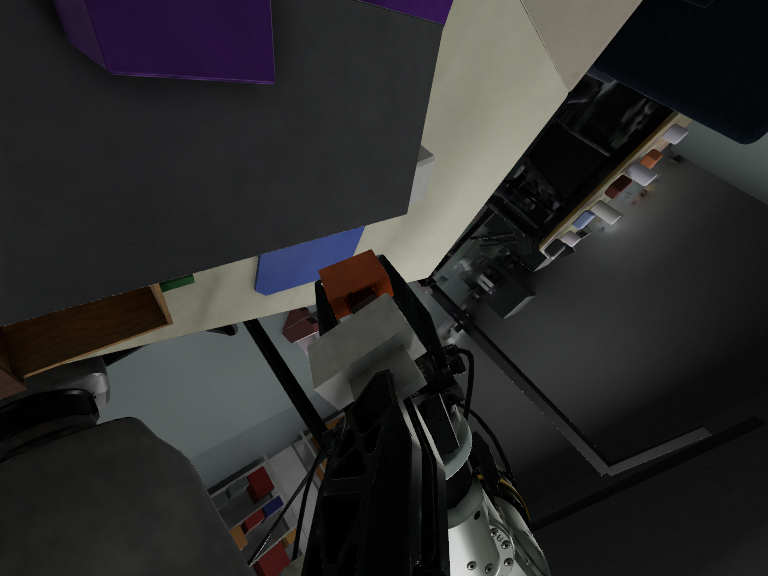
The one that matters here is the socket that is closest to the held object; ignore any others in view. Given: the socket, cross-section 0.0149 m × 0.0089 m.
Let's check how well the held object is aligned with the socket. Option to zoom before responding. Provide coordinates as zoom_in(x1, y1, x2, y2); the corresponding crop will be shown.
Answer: zoom_in(270, 260, 430, 420)
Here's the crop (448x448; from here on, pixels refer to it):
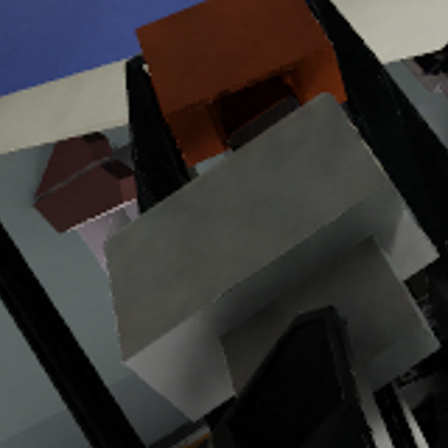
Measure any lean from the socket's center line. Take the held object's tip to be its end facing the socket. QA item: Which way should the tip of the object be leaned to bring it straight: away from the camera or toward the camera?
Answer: The tip should be leaned 7° toward the camera.
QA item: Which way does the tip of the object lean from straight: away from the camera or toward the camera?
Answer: The tip leans 7° away from the camera.
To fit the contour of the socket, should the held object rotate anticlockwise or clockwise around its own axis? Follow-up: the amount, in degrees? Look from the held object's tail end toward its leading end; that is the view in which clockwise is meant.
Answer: Clockwise, 14°
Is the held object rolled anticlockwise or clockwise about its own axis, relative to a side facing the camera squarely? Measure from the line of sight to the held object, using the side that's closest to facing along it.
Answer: Anticlockwise
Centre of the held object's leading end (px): [266, 123]
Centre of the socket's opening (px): [259, 107]
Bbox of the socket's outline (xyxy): [209, 69, 307, 144]
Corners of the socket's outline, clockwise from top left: [209, 104], [294, 69], [307, 110], [226, 144]
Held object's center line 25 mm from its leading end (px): [306, 205]
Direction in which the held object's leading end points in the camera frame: [-0.30, -0.47, 0.83]
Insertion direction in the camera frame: [-0.32, -0.57, 0.76]
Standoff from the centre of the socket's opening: 2.1 mm
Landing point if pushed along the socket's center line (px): [263, 116]
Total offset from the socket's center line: 2.3 mm
